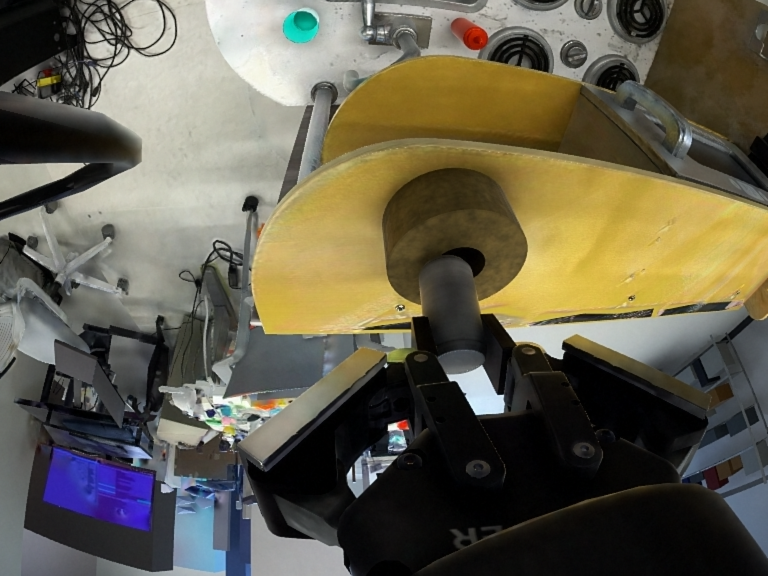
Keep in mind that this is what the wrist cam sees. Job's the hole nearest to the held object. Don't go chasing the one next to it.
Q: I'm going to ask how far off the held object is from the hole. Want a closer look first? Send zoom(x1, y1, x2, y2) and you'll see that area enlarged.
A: zoom(360, 220, 540, 400)
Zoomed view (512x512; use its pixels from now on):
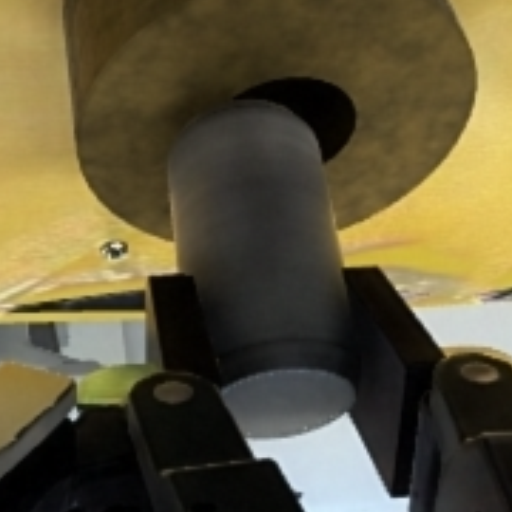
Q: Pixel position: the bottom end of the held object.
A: [240, 144]
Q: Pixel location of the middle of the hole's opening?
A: [282, 131]
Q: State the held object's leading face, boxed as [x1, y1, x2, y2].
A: [173, 96, 307, 187]
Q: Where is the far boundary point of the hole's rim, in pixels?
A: [292, 177]
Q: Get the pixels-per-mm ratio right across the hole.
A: 5.4
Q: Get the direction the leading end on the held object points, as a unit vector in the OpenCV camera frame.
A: [-0.02, -0.77, 0.64]
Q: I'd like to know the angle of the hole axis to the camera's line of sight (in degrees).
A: 50°
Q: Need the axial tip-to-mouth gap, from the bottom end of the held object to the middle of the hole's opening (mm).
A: 2.2 mm
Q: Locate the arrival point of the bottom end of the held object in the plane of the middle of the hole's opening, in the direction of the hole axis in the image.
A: [238, 135]
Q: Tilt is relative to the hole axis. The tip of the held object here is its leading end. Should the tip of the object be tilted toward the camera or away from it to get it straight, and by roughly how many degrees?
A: Toward the camera, 2°
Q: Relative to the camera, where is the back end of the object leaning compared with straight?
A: Toward the camera
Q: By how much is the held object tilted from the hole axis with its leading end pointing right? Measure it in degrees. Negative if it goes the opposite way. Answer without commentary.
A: 3
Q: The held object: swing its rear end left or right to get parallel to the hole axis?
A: Right
